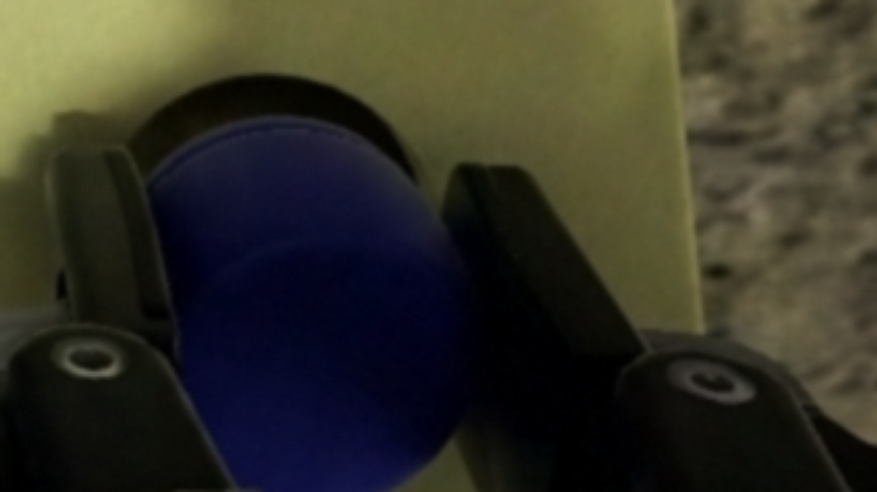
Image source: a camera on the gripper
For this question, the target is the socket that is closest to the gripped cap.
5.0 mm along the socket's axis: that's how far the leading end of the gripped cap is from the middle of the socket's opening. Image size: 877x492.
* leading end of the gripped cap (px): [267, 254]
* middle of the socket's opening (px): [266, 248]
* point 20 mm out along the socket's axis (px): [277, 281]
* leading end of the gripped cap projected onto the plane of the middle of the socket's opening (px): [264, 246]
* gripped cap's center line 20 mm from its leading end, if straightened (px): [279, 289]
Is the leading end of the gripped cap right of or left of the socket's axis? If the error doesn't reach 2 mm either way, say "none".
none
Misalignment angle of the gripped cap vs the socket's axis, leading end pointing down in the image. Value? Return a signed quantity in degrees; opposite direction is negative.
-17
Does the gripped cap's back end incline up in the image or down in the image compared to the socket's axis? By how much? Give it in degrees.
down, 17°
